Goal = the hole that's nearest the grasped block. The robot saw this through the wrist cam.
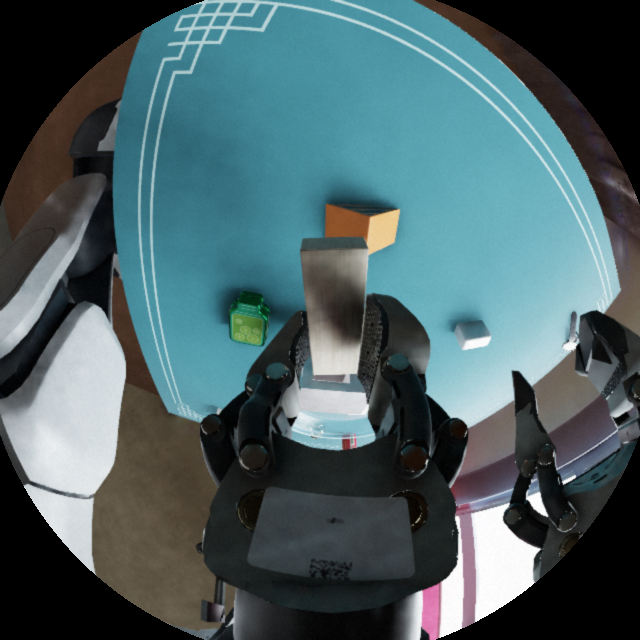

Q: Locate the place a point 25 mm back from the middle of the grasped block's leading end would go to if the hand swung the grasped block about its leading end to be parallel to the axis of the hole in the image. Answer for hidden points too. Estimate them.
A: (342,343)

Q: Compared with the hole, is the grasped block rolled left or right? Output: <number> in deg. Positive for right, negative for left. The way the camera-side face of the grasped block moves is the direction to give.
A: 1

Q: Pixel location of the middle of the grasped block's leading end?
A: (334,366)

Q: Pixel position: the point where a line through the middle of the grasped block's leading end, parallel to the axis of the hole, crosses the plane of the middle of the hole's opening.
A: (328,384)

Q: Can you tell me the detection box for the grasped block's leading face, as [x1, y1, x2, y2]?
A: [313, 357, 356, 375]

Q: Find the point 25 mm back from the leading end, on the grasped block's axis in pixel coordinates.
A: (334,342)

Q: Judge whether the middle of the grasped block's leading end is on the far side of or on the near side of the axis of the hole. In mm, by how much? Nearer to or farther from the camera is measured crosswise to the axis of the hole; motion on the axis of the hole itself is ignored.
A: 11.3 mm to the near side

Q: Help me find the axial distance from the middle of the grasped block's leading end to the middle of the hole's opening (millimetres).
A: 25.9

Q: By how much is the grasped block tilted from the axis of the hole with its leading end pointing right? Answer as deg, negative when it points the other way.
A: 12

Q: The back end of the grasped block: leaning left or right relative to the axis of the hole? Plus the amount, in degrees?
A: 12 degrees left

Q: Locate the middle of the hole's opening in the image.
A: (331,373)

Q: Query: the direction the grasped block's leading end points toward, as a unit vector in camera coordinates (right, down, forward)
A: [0.05, 0.75, 0.66]

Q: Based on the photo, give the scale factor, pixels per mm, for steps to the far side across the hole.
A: 1.0

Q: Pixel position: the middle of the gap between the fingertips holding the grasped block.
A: (335,315)
